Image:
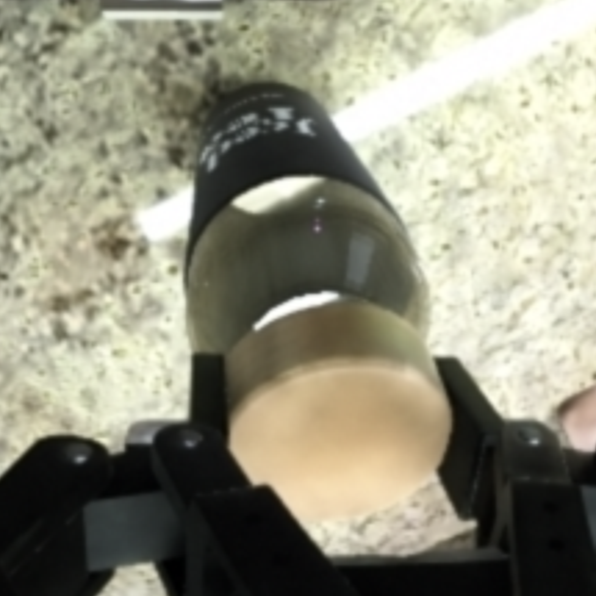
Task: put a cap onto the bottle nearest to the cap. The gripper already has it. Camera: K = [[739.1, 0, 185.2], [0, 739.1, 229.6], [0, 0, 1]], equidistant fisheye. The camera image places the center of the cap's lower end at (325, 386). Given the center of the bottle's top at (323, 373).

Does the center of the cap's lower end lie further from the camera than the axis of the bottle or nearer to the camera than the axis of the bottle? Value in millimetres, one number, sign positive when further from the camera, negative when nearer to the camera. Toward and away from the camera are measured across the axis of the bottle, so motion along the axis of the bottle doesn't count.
0
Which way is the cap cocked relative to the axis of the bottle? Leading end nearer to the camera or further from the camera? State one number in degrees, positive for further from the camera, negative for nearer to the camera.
-9.1
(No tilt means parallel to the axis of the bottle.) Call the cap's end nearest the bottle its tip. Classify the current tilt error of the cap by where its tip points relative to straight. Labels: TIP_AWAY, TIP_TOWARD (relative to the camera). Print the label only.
TIP_TOWARD
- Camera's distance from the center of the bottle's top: 17.5 cm
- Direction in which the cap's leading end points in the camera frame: [0.03, -0.49, 0.87]
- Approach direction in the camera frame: [0.04, -0.35, 0.94]
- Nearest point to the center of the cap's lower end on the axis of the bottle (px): (325, 384)
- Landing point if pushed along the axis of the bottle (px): (323, 375)
